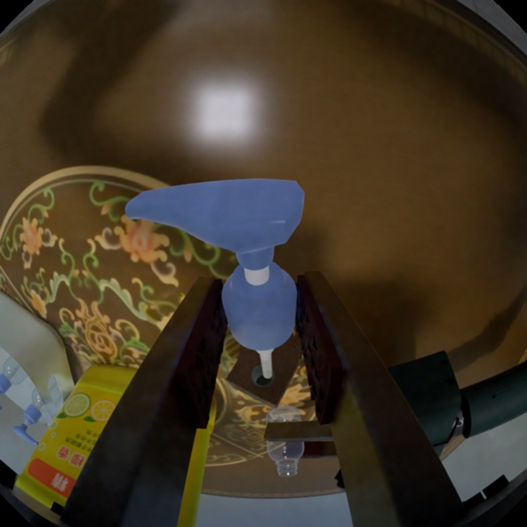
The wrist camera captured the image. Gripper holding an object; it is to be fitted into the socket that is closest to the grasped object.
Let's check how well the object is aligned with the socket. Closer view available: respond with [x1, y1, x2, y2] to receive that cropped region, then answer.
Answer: [220, 320, 320, 420]
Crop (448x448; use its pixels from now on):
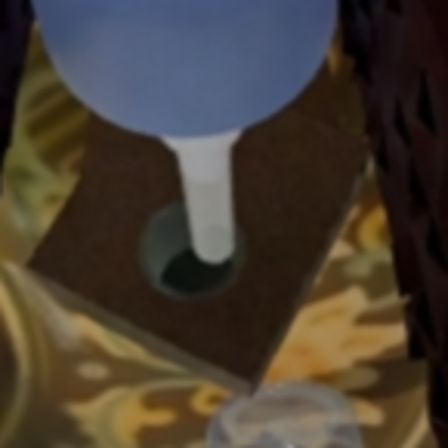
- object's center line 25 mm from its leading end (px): [205, 169]
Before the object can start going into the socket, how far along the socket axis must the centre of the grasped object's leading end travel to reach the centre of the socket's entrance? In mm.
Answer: Hard to tell from nearly end-on: probably 0 to 9 mm. A side view would help.
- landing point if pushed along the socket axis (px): [214, 244]
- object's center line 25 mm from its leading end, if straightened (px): [206, 189]
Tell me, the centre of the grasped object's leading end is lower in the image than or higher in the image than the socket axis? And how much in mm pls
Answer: 1 mm higher
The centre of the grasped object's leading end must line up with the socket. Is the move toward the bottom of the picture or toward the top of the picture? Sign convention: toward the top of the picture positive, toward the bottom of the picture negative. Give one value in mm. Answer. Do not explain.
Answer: -1
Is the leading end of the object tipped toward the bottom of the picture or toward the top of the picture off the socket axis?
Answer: down
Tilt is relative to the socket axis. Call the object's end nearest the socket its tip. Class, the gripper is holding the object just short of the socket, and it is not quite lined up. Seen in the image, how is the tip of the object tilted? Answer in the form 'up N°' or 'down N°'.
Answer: down 5°
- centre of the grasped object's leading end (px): [214, 243]
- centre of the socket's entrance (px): [191, 250]
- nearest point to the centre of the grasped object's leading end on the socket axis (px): [191, 248]
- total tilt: 5 degrees
